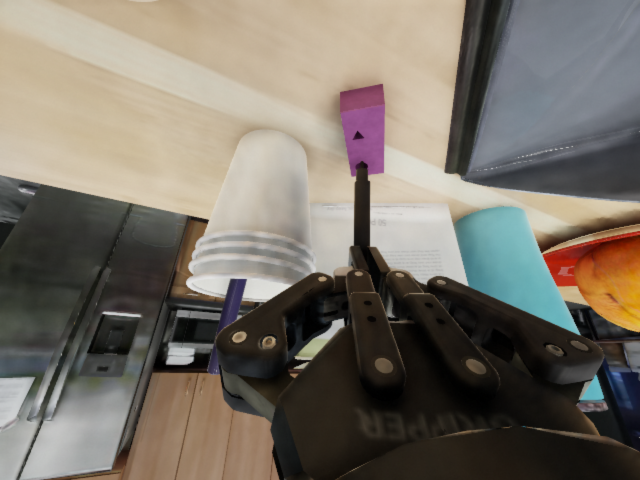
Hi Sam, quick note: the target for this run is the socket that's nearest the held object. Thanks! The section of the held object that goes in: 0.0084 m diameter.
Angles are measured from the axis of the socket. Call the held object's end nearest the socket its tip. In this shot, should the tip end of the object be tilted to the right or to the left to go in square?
It should be tilted to the left.
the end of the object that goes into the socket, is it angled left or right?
right
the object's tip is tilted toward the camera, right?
yes
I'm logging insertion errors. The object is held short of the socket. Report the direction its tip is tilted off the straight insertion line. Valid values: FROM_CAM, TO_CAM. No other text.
TO_CAM
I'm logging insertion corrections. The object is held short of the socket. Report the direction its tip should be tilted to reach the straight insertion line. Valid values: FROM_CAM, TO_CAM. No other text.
FROM_CAM
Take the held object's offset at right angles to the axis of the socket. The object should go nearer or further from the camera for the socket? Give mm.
Further, 9.4 mm.
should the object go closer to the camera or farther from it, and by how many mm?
farther from the camera, 9.4 mm
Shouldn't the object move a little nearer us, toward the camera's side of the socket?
No
